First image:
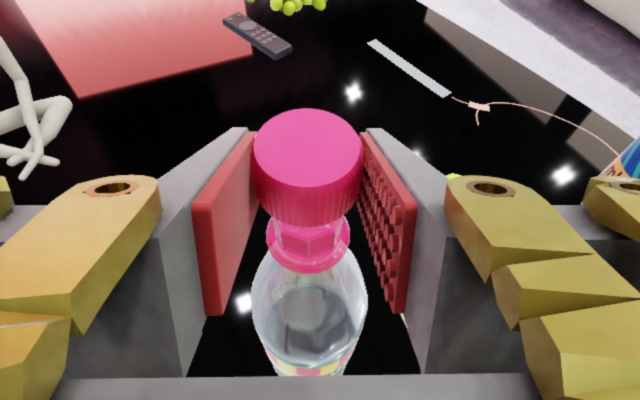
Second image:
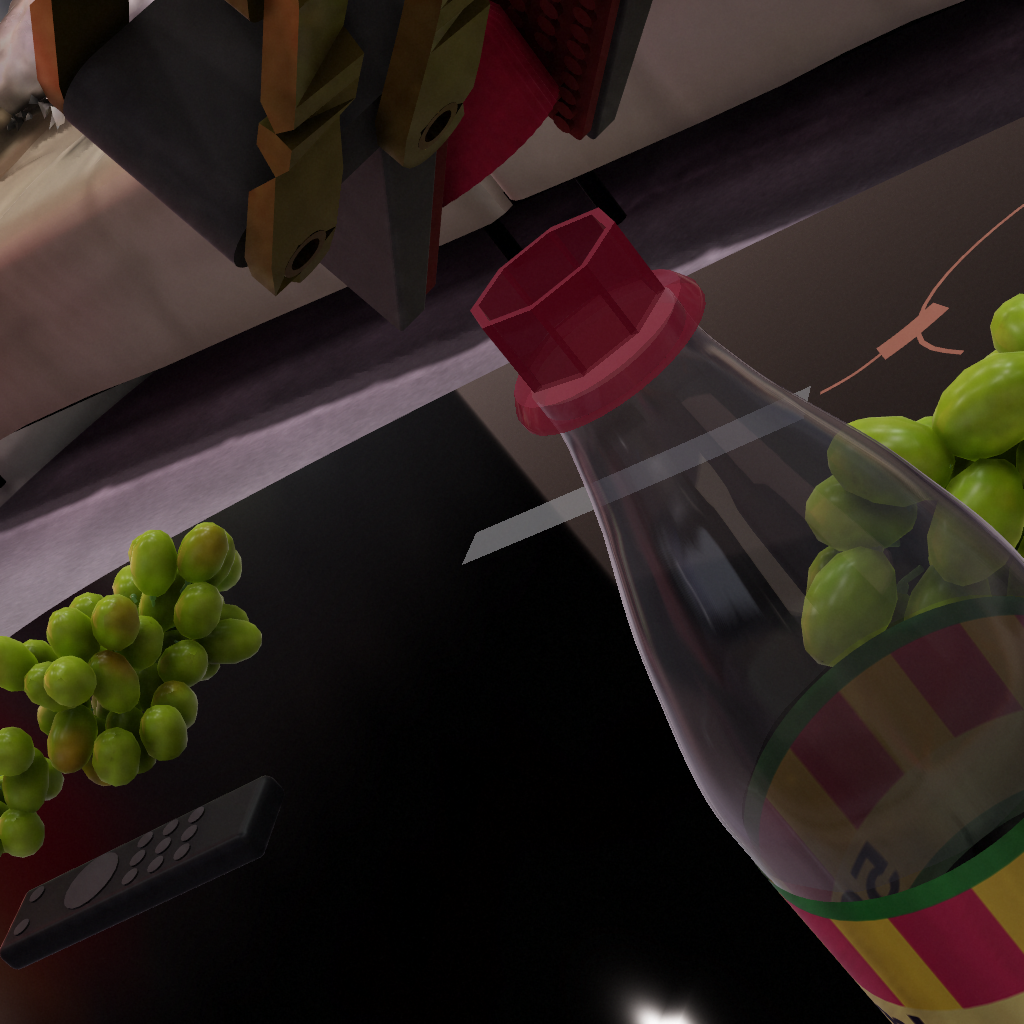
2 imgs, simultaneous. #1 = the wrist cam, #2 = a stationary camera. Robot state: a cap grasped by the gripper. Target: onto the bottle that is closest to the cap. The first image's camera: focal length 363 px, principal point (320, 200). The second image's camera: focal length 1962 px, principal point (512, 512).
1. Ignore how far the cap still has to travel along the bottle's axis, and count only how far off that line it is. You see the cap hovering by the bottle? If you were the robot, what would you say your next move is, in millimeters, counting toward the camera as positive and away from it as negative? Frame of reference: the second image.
-3.3 mm
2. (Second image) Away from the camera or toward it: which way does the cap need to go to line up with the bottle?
away
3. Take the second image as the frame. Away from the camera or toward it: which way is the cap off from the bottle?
toward
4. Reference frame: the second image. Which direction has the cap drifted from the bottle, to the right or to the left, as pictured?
It has drifted to the right.
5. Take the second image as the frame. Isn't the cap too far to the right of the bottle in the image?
Yes
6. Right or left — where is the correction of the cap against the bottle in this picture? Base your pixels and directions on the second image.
Left
